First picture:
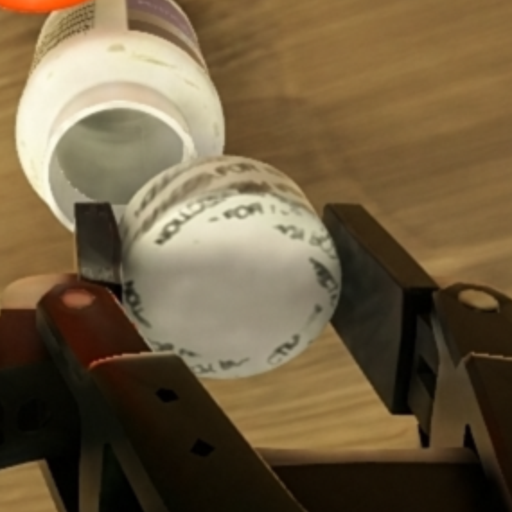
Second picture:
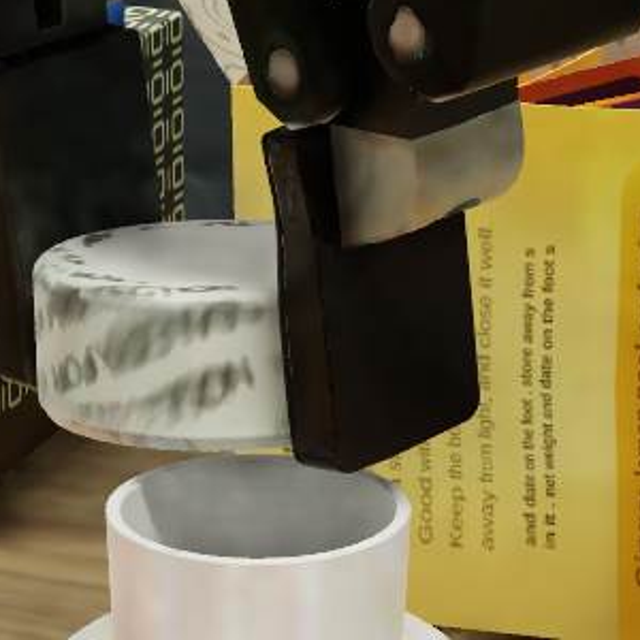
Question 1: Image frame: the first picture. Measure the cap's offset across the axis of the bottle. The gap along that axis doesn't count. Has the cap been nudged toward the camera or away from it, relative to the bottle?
Away from it
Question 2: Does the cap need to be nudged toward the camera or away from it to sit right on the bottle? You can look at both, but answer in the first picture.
Toward it
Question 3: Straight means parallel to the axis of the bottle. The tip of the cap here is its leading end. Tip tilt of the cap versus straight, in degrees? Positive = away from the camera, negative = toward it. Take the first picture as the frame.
-4°
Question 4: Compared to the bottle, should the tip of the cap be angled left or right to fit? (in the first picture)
Right.
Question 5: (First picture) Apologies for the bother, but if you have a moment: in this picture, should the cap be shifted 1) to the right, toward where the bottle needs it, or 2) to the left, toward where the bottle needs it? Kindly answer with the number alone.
2
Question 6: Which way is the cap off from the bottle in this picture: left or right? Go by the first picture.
right
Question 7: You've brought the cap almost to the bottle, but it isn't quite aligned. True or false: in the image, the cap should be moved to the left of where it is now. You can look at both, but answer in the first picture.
True
